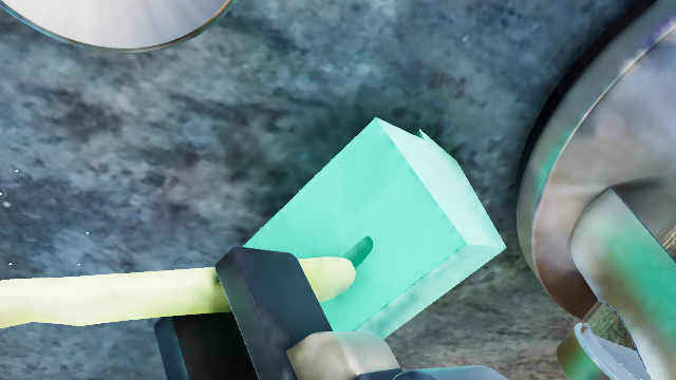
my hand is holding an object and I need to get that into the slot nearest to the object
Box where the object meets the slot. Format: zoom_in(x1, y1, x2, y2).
zoom_in(160, 80, 460, 380)
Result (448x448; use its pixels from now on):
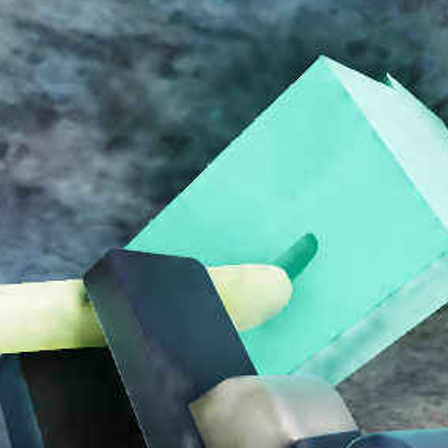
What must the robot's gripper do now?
Swing the object's tail end 3° to the near side, pivoting on its leading end. Move the object 6 mm toward the top of the picture and 1 mm to the far side. Then push it straight in.
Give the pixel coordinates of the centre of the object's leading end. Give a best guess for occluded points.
(275, 301)
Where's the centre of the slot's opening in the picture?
(280, 273)
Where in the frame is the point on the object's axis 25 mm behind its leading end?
(195, 309)
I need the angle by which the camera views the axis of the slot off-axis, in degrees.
33°
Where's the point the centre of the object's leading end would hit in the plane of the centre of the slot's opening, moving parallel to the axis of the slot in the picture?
(283, 301)
